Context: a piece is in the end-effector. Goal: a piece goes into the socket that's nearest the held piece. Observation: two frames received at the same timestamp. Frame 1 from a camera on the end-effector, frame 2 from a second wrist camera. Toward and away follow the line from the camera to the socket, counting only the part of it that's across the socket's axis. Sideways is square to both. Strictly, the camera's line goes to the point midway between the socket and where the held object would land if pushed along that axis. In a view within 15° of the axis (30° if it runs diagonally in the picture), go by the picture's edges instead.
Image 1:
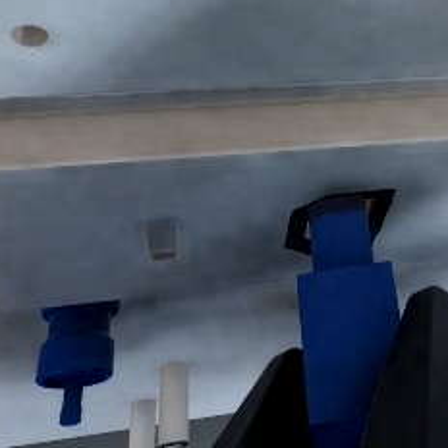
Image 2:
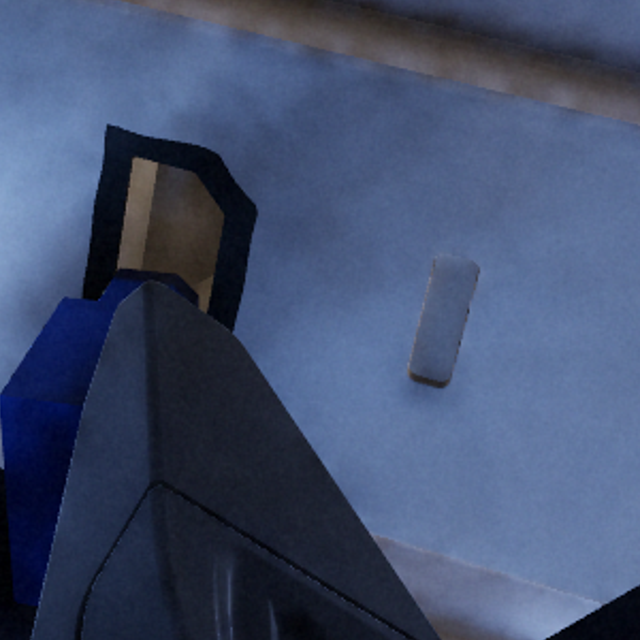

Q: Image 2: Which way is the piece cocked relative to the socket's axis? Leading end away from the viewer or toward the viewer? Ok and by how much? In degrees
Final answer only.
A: 0°

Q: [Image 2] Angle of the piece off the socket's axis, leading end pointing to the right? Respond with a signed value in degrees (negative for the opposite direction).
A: -1

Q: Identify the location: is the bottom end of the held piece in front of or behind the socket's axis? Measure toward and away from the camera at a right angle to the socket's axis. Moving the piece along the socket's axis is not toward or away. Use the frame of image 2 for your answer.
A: behind

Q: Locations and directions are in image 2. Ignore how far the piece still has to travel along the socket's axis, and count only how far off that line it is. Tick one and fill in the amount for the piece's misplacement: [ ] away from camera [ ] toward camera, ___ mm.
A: Away from camera, 7.7 mm

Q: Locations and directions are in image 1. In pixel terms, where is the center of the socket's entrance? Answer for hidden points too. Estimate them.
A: (336, 225)

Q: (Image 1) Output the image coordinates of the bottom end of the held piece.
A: (337, 222)

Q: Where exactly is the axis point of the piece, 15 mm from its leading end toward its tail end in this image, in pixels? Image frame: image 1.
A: (350, 330)

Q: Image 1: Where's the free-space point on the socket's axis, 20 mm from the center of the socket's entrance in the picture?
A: (356, 362)

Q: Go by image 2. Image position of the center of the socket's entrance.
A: (166, 252)

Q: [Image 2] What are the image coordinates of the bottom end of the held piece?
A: (160, 347)

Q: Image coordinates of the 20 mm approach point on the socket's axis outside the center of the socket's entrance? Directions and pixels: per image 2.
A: (100, 354)

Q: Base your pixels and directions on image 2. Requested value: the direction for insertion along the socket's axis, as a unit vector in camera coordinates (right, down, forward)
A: [0.28, -0.37, 0.89]

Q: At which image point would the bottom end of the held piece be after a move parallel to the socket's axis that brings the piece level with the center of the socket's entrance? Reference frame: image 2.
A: (169, 332)

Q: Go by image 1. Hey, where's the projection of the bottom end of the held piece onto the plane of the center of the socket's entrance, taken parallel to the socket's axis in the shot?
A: (334, 203)

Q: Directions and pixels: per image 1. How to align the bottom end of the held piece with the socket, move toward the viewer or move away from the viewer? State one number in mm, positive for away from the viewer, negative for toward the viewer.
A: 8.8
